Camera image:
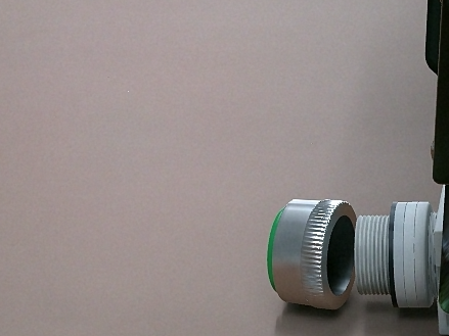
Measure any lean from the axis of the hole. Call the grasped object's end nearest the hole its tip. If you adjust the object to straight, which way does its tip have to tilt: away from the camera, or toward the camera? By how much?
Away from the camera, 12 degrees
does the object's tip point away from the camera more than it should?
no
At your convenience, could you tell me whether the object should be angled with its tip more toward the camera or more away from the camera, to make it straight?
Away
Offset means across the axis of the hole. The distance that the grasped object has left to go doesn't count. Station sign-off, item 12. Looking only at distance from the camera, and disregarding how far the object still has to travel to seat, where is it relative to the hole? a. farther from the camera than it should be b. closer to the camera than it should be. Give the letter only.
a
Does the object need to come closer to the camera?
Yes.
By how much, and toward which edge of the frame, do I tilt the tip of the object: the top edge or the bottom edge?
6° toward the top edge
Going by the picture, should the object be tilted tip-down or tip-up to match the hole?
tip-up
